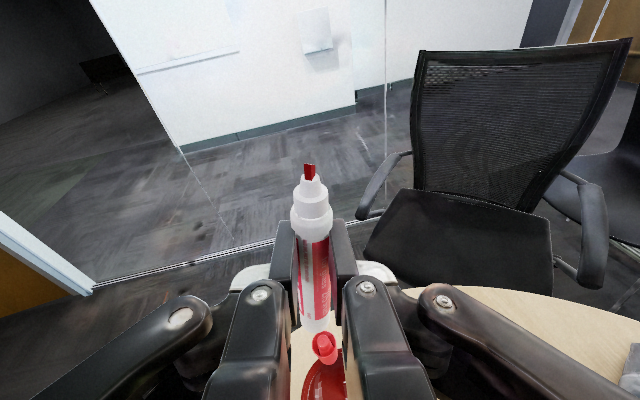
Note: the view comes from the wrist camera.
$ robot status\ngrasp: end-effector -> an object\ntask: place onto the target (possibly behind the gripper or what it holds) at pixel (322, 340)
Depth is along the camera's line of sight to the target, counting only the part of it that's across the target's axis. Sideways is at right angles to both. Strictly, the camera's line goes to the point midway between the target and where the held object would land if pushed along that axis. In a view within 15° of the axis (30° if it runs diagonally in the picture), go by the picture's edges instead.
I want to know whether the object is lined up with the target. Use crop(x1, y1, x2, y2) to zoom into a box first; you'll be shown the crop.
crop(280, 280, 380, 380)
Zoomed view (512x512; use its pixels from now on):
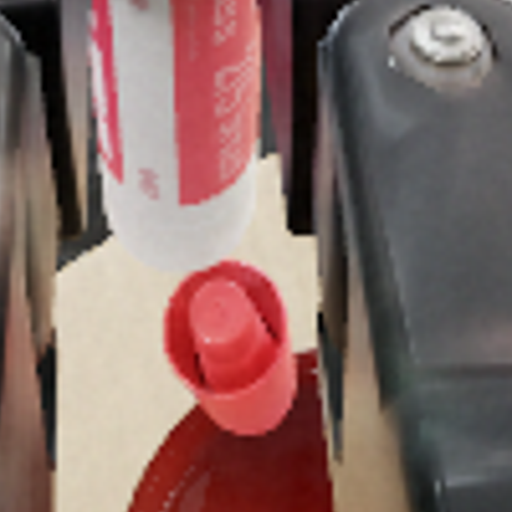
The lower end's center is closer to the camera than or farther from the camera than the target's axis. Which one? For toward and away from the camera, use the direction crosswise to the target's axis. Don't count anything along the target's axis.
Closer
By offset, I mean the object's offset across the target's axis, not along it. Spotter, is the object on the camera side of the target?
Yes
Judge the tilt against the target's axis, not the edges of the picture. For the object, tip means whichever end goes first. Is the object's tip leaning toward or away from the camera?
It's leaning away from the camera.
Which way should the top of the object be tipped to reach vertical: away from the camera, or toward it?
away
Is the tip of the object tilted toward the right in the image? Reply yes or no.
no
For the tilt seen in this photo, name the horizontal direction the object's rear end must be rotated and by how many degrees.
Left, 9°
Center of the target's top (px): (218, 310)
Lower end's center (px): (180, 198)
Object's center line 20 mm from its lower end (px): (177, 115)
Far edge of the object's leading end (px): (153, 132)
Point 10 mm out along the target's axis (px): (205, 281)
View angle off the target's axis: 23 deg
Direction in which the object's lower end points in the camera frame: [0.01, 0.77, 0.64]
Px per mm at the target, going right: 7.2
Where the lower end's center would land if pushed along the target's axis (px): (235, 331)
